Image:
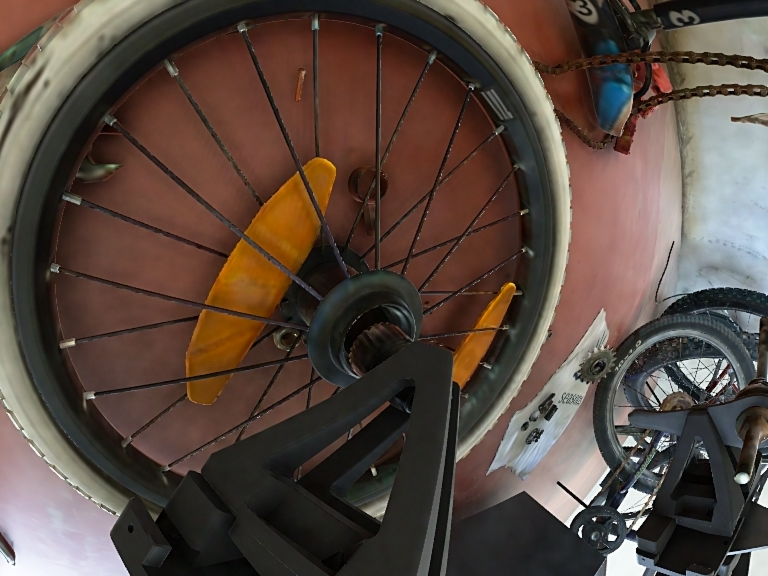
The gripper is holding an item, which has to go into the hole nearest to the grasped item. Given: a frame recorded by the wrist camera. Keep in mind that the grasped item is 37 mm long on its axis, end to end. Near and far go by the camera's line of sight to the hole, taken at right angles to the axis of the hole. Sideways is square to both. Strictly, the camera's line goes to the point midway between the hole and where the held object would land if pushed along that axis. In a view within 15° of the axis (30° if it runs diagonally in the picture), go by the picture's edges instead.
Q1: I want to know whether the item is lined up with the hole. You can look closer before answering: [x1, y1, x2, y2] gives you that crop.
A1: [260, 220, 460, 420]
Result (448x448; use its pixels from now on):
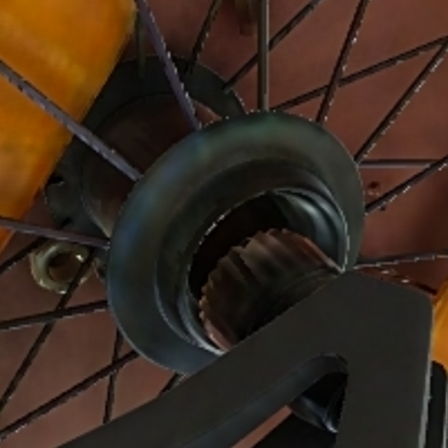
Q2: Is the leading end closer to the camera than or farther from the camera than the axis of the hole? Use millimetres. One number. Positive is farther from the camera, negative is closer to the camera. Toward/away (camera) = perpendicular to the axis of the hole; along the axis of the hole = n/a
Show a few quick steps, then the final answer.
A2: Leading end at (251, 280), hole at (268, 274)
Gap along the axis ≈ 8.1 mm
Pushed straight in, it lands at (229, 260)
Its miss has a component of 38.0 px closer to the camera
Scale that way ≈ 4.02 px/mm
Offset = 38.0 / 4.02 = 9.5 mm
Final answer: -9.5
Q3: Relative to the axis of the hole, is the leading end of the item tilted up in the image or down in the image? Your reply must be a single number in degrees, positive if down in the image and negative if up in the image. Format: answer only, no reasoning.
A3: 0
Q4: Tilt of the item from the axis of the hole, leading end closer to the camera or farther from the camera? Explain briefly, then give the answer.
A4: If it were straight, the item would be seen about 42° from end-on
It's seen about 53° from end-on
Its tail end leans 53 - 42 = 11° farther from the camera, so its leading end points closer to the camera
Final answer: closer
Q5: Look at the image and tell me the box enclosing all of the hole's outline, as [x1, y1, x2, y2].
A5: [187, 191, 341, 349]
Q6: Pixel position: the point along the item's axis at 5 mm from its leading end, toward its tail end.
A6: (267, 296)
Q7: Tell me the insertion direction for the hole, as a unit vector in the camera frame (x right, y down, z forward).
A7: [-0.51, -0.33, 0.80]
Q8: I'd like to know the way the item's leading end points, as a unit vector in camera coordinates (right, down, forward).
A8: [-0.60, -0.45, 0.66]
